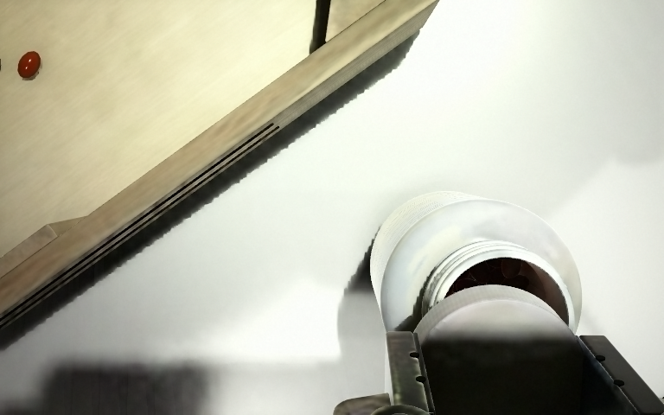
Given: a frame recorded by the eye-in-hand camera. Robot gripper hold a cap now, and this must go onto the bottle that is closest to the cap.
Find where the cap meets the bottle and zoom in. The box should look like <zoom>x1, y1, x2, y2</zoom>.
<zoom>350, 135, 630, 415</zoom>
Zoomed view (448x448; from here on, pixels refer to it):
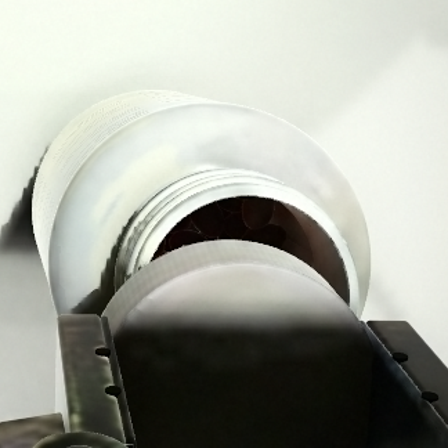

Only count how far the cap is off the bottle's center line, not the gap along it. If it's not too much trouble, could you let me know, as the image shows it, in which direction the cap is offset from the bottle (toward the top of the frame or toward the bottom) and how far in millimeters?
Toward the bottom of the frame, 9.9 mm

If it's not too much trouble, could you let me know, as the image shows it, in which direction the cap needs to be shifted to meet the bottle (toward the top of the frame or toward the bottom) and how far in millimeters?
Toward the top of the frame, 9.9 mm

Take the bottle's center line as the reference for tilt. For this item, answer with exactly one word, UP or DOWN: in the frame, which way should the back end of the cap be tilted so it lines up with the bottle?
UP

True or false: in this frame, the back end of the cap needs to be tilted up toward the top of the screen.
True

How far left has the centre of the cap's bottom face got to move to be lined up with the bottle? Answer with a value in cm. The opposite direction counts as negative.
-0.42

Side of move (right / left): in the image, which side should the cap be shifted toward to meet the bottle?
Right
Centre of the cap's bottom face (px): (222, 370)
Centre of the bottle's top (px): (246, 298)
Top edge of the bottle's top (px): (248, 183)
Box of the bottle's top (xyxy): [132, 185, 359, 408]
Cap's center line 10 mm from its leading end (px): (237, 397)
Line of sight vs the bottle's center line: 18.6 deg
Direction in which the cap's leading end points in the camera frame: [0.01, -0.16, 0.99]
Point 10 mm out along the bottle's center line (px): (263, 314)
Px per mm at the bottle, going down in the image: 6.5
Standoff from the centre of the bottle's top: 0.39 cm
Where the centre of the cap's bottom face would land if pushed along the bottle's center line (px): (217, 362)
